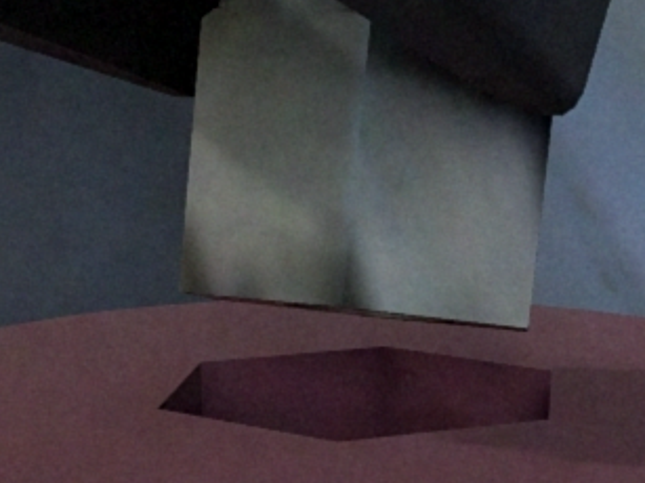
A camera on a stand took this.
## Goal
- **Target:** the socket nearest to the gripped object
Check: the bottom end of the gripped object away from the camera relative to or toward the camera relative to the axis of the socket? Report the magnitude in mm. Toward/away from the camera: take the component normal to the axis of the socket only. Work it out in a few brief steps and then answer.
Bottom at (361, 312), socket at (363, 388)
Gap along the axis ≈ 6.0 mm
Pushed straight in, it lands at (361, 388)
Its miss has a component of 0.0 px toward the camera
Scale that way ≈ 2.8 px/mm
Offset = 0.0 / 2.8 = 0.0 mm
=> 0.0 mm

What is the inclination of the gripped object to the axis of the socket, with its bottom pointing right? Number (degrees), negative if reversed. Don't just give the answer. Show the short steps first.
Bottom at (361, 312)
20 mm back along its center line: (388, 46)
If it were straight, that would be at (362, 41)
The difference has a component of 26.1 px right
At about 13.36 px/mm, that's 26.1 / 13.36 = 2.0 mm
Its top leans asin(2.0 / 20) = 6° that way, so its bottom points left
=> -6

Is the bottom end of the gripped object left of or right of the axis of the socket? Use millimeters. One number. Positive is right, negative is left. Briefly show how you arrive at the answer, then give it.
Bottom at (361, 312), socket at (363, 388)
Gap along the axis ≈ 6.0 mm
Pushed straight in, it lands at (361, 388)
Its miss has a component of 2.5 px left
Scale that way ≈ 12.66 px/mm
Offset = 2.5 / 12.66 = 0.2 mm
=> -0.2

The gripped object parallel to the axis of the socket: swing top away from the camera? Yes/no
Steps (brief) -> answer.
If it were straight, the gripped object would be seen about 80° from end-on
It's seen about 91° from end-on
Its top leans 91 - 80 = 11° away from the camera, so its bottom points toward the camera
=> no
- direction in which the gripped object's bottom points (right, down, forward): [-0.10, 0.98, 0.17]
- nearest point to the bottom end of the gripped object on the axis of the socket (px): (364, 312)
